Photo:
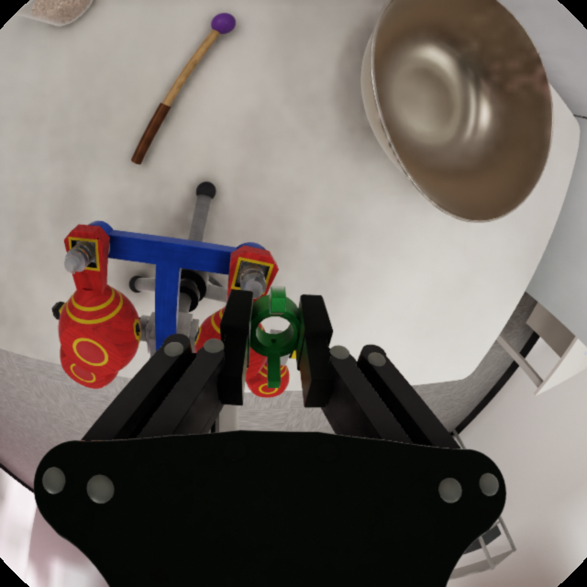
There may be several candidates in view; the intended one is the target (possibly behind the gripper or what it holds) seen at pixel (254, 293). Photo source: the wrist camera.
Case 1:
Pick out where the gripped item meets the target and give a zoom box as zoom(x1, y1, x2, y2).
zoom(210, 260, 350, 400)
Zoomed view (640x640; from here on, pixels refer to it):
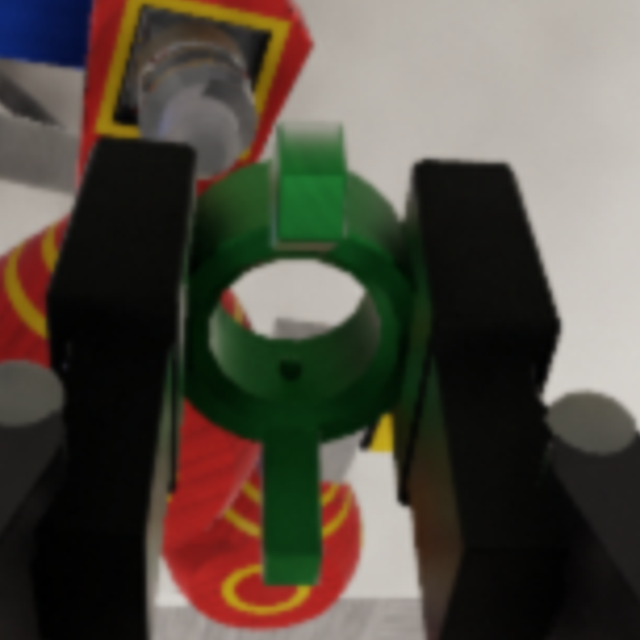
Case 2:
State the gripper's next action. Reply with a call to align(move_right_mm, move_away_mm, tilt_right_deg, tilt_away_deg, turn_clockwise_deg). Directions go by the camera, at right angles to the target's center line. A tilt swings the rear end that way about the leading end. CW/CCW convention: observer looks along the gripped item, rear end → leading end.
align(-6.1, 1.4, 3, 9, 0)
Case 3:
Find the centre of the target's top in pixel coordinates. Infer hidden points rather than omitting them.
[201, 156]
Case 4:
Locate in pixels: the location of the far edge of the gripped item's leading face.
[300, 363]
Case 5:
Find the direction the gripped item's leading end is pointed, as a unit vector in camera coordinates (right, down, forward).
[-0.10, -0.41, 0.91]
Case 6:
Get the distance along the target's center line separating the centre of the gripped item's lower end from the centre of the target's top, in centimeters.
1.9 cm
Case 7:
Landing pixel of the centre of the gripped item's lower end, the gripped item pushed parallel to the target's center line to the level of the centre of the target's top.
[268, 135]
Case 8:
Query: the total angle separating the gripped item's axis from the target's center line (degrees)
9°
